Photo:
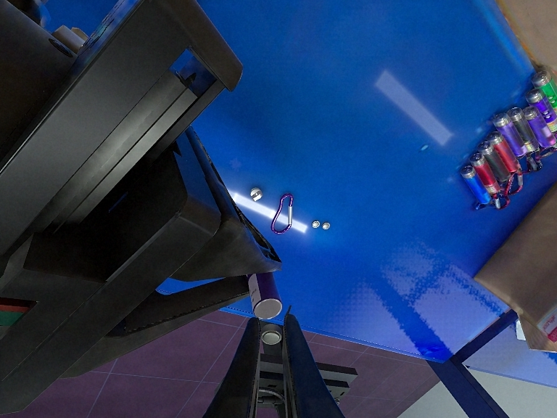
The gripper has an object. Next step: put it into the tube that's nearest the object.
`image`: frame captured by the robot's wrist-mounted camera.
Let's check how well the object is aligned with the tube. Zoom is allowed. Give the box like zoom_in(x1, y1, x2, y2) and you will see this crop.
zoom_in(210, 250, 310, 350)
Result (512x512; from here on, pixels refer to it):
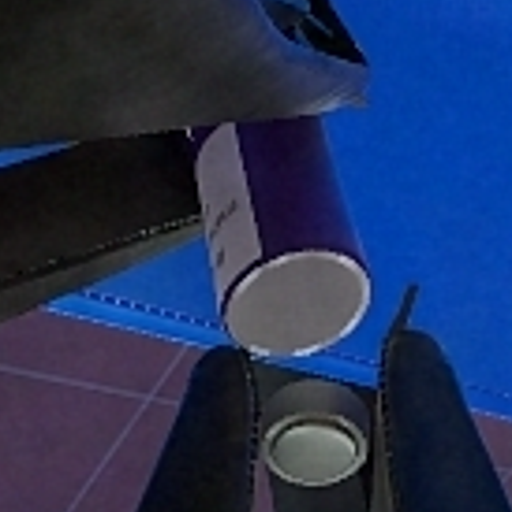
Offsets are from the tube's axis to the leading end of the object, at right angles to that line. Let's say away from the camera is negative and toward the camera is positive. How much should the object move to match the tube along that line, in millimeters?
+6.3 mm
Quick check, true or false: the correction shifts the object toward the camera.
True
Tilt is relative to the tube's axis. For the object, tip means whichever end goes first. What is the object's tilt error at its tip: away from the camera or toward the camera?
The tip is off by 6° away from the camera.
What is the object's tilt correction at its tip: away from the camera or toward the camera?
The tip needs 6° toward the camera.
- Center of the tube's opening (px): (298, 304)
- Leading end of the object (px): (314, 416)
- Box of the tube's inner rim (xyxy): [234, 256, 361, 349]
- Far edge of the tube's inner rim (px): (307, 346)
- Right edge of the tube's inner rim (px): (362, 287)
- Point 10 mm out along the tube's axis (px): (322, 411)
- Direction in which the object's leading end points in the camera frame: [-0.01, -0.39, 0.92]
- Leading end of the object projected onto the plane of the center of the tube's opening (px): (301, 355)
